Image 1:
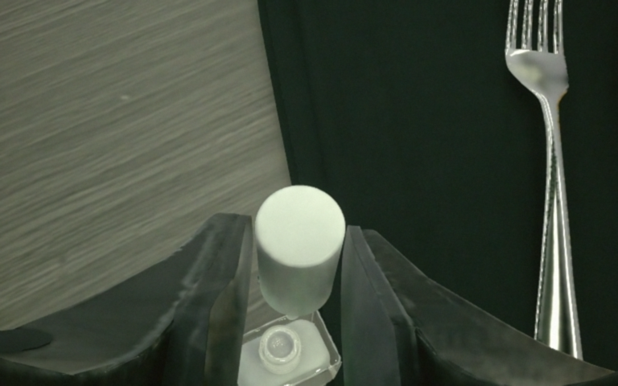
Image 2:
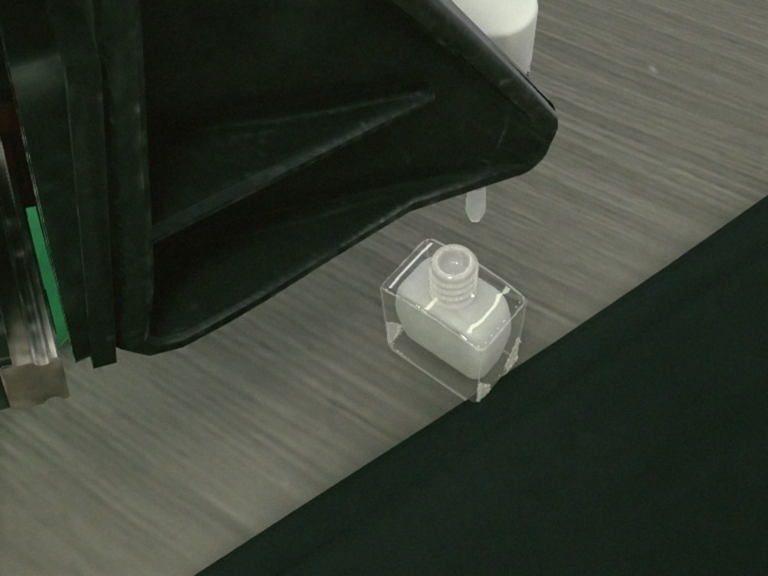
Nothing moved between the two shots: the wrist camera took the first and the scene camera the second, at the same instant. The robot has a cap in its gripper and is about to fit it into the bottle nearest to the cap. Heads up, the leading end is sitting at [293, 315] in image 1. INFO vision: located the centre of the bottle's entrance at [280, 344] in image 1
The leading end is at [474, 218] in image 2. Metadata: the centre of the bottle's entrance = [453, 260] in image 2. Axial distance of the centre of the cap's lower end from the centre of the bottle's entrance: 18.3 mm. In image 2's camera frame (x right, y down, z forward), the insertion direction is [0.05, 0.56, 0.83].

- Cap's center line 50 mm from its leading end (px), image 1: [299, 240]
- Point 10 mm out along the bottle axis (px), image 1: [279, 335]
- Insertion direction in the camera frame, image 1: [-0.03, 0.44, 0.90]
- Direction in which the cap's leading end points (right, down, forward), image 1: [-0.04, 0.45, 0.89]
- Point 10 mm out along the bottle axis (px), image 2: [454, 235]
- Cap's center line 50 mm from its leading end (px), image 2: [487, 37]
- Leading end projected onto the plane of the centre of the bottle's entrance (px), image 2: [472, 266]
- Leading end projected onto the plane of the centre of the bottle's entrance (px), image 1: [293, 333]
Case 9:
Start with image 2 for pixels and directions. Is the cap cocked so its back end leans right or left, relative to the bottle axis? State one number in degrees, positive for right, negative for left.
1
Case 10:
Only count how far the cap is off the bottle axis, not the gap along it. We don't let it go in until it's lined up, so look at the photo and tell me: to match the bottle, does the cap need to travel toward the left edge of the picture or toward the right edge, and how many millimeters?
Toward the left edge, 4.4 mm
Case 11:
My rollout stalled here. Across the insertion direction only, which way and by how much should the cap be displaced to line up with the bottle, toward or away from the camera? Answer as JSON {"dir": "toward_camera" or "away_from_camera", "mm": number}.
{"dir": "away_from_camera", "mm": 1.6}
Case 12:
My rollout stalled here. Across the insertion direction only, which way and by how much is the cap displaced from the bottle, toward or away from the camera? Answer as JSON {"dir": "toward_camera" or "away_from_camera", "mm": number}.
{"dir": "toward_camera", "mm": 1.6}
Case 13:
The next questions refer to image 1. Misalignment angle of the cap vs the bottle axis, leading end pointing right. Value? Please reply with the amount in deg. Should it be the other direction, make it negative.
-1
